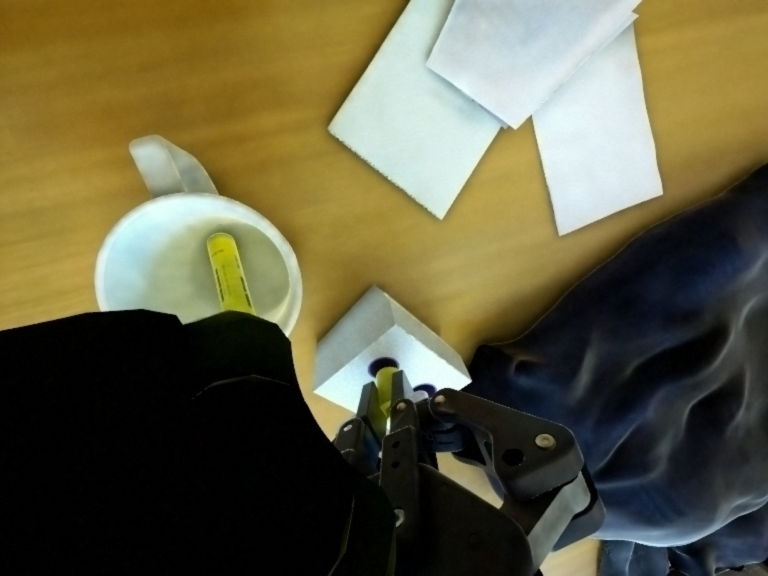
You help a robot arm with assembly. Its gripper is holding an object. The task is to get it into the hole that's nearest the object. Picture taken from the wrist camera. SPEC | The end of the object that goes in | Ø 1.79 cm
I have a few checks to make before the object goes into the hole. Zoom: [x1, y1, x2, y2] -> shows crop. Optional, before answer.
[320, 330, 420, 430]
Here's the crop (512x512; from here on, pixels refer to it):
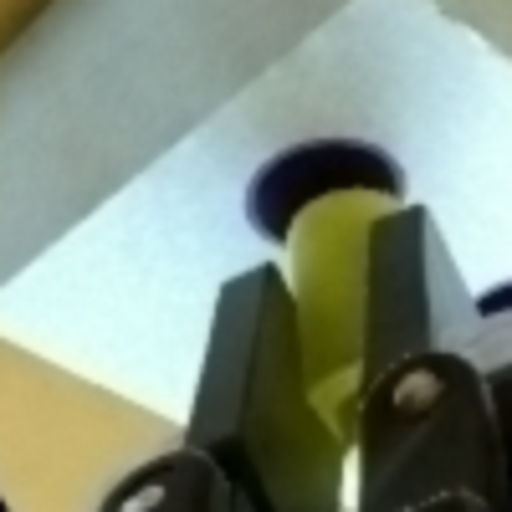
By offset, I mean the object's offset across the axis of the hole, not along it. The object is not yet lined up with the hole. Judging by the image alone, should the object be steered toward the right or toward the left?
Toward the left
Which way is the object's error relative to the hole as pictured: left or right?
Right
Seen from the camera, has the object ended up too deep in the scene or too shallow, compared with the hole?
Too deep
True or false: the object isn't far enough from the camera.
False
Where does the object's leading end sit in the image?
x=349, y=231
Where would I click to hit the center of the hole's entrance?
x=325, y=196
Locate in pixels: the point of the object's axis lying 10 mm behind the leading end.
x=360, y=295
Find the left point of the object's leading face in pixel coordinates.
x=288, y=242
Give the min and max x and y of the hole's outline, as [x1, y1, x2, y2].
[253, 145, 397, 246]
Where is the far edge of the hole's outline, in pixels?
x=334, y=244
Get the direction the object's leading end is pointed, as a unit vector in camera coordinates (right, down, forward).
[-0.12, -0.53, 0.84]
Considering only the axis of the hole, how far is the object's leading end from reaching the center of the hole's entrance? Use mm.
4.8 mm
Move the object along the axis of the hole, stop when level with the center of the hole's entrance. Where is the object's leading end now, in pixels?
x=344, y=203
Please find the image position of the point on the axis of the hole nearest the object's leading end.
x=330, y=225
